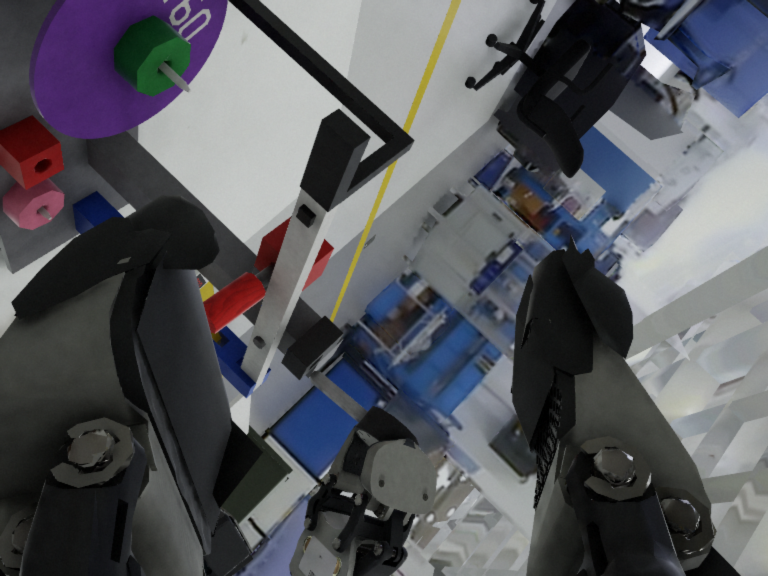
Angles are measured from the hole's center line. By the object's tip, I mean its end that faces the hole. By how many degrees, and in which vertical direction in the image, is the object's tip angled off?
4° down
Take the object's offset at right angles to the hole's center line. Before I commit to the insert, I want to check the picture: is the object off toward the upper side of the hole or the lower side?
It's off toward the lower side in the picture.
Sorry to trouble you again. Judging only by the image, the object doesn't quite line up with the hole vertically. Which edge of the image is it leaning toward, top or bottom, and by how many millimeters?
Bottom, 8.3 mm
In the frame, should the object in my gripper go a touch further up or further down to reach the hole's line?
up
